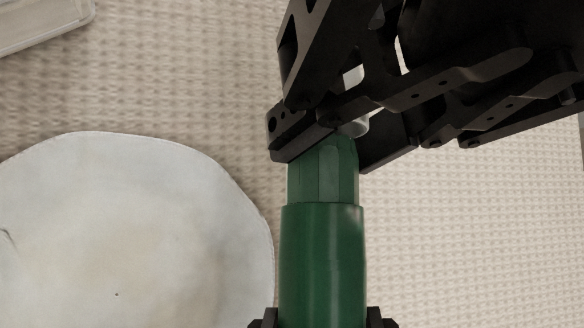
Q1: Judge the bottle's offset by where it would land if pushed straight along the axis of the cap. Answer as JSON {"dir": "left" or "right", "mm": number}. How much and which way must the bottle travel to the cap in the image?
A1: {"dir": "right", "mm": 1.9}
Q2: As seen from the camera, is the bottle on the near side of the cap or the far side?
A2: far
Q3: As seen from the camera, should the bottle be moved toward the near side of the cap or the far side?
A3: near
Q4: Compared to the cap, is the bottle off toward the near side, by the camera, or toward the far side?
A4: Toward the far side, 4.0 mm.
